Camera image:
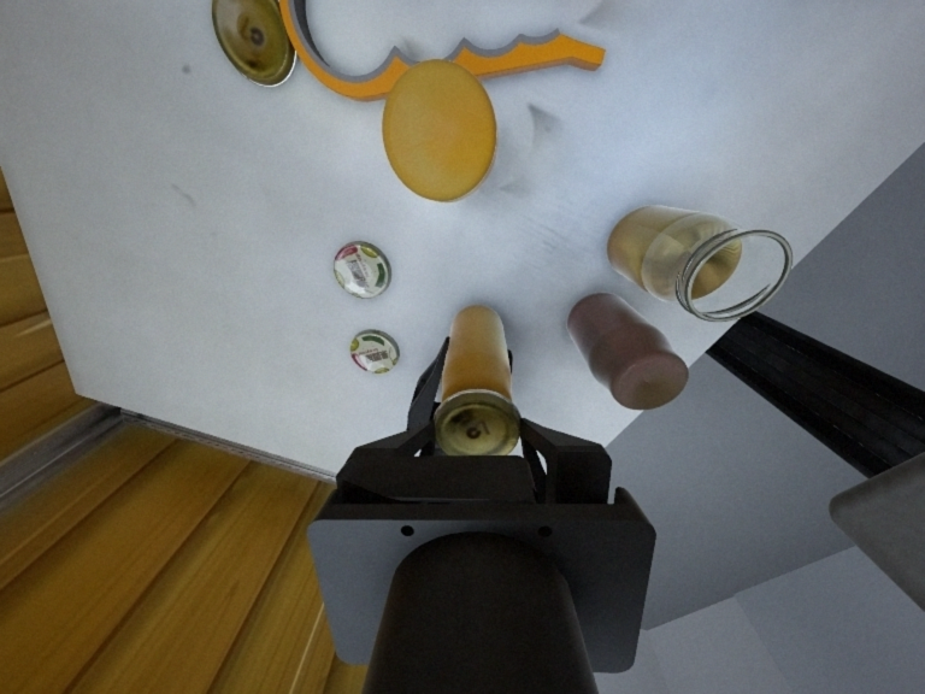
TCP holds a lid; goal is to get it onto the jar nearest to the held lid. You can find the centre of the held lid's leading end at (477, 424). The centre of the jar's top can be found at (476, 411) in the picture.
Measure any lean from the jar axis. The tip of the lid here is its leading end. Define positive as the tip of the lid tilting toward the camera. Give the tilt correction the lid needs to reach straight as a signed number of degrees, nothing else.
4
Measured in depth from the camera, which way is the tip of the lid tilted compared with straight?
Away from the camera
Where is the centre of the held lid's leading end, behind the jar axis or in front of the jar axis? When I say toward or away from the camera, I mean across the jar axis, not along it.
In front
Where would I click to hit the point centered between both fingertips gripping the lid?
(477, 427)
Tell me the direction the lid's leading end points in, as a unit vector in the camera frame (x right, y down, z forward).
[0.03, -0.44, 0.90]
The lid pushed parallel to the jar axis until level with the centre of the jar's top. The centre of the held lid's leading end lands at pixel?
(477, 408)
